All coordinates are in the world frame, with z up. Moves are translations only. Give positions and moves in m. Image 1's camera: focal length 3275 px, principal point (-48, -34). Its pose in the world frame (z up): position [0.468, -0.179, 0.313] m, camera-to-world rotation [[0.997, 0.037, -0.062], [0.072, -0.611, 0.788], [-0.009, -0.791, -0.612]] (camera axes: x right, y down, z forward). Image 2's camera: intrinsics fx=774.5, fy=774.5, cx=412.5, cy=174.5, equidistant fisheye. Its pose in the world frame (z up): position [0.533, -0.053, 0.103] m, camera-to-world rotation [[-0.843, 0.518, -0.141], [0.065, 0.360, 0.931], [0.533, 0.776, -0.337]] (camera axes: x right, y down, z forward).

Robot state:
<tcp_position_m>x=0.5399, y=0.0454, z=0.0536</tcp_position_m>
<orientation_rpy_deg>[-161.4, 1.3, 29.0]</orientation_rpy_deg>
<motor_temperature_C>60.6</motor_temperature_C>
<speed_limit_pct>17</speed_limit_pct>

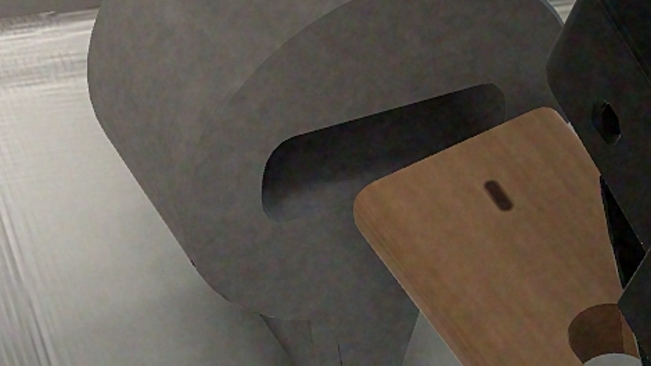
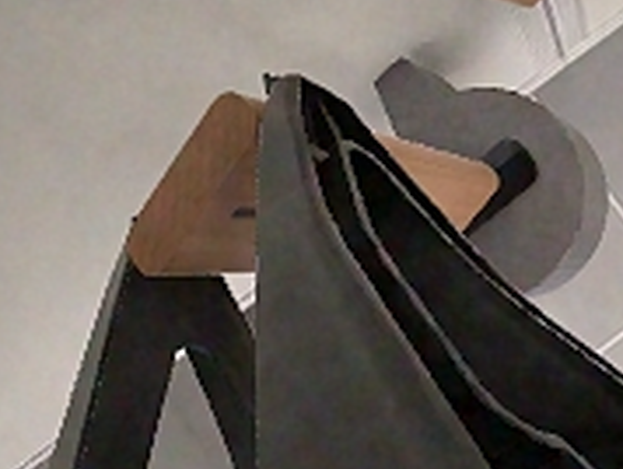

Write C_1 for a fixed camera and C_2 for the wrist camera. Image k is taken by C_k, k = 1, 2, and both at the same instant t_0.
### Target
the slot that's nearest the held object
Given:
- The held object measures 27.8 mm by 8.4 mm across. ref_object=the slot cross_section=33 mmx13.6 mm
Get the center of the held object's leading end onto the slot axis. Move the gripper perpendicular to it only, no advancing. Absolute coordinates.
x=0.5354, y=0.0432, z=0.0511

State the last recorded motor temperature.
60.6 C
